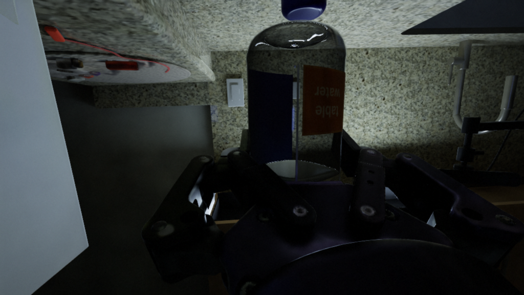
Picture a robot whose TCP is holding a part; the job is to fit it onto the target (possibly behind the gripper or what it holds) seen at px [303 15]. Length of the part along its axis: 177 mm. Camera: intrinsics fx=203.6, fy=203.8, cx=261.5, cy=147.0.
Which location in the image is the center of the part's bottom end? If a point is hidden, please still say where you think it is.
(295, 35)

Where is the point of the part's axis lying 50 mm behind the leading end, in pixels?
(293, 107)

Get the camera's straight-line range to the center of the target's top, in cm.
17.2 cm

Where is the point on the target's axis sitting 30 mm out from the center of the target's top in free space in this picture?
(303, 61)

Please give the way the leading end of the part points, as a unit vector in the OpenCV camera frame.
[-0.01, -0.99, -0.17]

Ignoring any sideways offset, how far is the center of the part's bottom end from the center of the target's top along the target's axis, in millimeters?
13.2 mm

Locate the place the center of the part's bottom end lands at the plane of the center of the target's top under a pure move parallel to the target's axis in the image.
(294, 15)

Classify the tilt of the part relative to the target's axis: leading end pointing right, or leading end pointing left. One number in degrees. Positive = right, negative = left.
1

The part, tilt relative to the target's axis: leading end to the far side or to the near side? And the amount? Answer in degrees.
far side, 1 degree

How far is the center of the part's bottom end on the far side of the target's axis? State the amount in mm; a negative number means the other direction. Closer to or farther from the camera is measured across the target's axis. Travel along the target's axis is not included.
-2.1

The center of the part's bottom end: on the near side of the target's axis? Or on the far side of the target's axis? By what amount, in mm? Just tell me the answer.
near side, 2.1 mm
